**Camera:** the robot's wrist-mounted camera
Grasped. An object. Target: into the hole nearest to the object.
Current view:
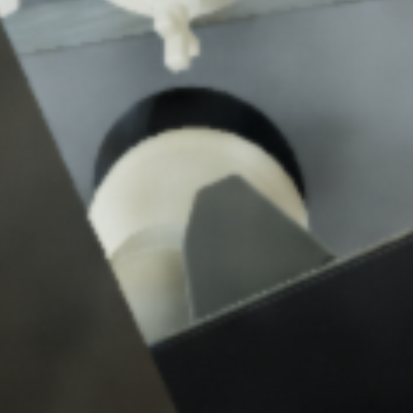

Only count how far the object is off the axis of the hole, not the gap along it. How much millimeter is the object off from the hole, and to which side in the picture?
2 mm to the right
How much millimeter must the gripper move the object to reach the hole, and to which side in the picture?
2 mm to the left
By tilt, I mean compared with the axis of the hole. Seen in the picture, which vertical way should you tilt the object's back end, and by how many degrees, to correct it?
Down, 2.8°
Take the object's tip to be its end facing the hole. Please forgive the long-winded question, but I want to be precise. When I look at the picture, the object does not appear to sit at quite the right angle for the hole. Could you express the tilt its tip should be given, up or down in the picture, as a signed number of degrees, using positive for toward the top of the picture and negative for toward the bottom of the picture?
+2.8°
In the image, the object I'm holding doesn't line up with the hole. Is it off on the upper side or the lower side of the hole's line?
lower
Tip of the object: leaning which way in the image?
Left
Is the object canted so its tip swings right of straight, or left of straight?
Left
